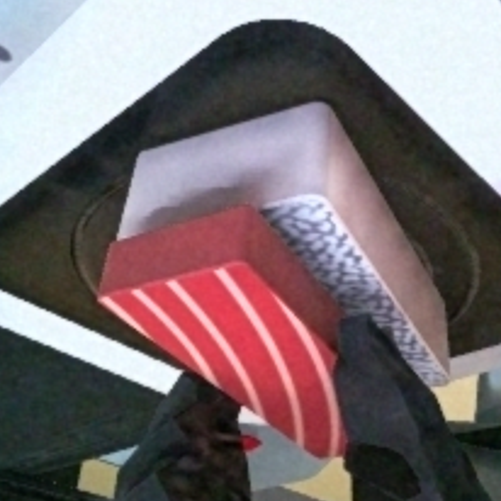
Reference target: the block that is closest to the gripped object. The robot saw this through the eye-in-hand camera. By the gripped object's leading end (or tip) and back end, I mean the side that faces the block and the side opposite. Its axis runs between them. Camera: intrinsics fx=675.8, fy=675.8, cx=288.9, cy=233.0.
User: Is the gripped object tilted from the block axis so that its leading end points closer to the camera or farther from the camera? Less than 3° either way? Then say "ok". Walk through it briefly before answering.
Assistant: Leading end at [293, 334]
10 mm back along its center line: [290, 385]
If it were straight, that would be at [289, 385]
The difference has a component of 0.3 px closer to the camera
At about 2.24 px/mm, that's 0.3 / 2.24 = 0.1 mm
Its back end leans asin(0.1 / 10) = 1° that way, so its leading end points farther from the camera
Final answer: ok
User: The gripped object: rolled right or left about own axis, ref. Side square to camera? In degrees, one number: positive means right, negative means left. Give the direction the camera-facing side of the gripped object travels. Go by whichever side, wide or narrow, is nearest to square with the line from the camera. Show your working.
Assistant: Across its leading end, its midline runs from [234, 345] to [356, 322]
Square to the camera, that would run from [224, 330] to [361, 338]
So it's rolled about 28° left
Final answer: -28
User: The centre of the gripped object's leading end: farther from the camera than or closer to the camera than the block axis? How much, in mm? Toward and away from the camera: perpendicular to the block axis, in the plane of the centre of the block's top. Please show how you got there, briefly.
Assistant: Leading end at [293, 334], block at [306, 325]
Gap along the axis ≈ 3.2 mm
Pushed straight on, it lands at [294, 318]
Its miss has a component of 6.1 px closer to the camera
Scale that way ≈ 2.5 px/mm
Offset = 6.1 / 2.5 = 2.4 mm
Final answer: 2.4 mm closer
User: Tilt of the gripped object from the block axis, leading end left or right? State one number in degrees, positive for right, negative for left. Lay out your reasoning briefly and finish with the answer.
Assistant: Leading end at [293, 334]
10 mm back along its center line: [290, 385]
If it were straight, that would be at [289, 385]
The difference has a component of 0.5 px right
At about 5.69 px/mm, that's 0.5 / 5.69 = 0.1 mm
Its back end leans asin(0.1 / 10) = 1° that way, so its leading end points left
Final answer: -1
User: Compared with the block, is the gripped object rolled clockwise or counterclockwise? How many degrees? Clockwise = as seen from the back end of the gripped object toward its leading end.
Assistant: 1° counterclockwise
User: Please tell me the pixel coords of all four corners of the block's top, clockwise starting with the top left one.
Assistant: [106, 244], [320, 190], [455, 386], [298, 405]
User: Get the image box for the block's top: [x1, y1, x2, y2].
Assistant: [106, 190, 455, 405]
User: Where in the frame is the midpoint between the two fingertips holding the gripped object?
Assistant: [283, 338]
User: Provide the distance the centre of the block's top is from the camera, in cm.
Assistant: 13.0 cm
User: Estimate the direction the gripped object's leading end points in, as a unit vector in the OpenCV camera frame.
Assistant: [0.05, -0.81, 0.59]
